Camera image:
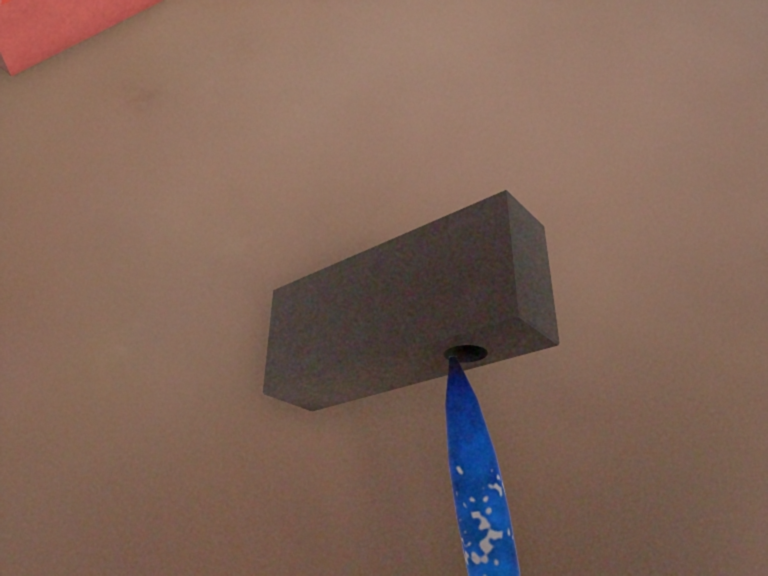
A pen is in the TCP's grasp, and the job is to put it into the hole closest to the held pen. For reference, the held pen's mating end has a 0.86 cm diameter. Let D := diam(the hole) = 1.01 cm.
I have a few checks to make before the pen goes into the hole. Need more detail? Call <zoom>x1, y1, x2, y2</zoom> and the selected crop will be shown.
<zoom>340, 300, 570, 530</zoom>
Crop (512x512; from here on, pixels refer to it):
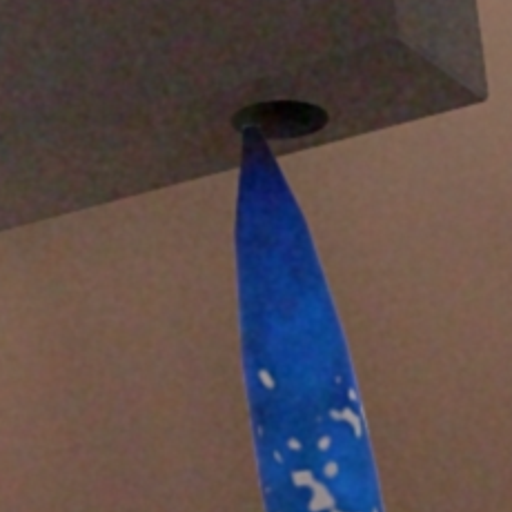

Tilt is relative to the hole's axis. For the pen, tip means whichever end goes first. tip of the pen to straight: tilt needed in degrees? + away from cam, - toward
+16°

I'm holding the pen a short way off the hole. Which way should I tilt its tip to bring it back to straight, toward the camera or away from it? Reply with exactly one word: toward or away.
away

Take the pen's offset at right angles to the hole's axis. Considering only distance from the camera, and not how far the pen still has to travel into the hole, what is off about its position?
It is too close to the camera

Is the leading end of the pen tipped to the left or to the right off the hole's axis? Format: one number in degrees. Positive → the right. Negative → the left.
-8

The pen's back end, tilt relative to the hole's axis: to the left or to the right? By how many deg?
right, 8°
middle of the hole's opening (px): x=279, y=120
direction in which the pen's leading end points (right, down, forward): [-0.16, -0.96, 0.24]
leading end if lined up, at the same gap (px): x=280, y=135
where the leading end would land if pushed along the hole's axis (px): x=250, y=110
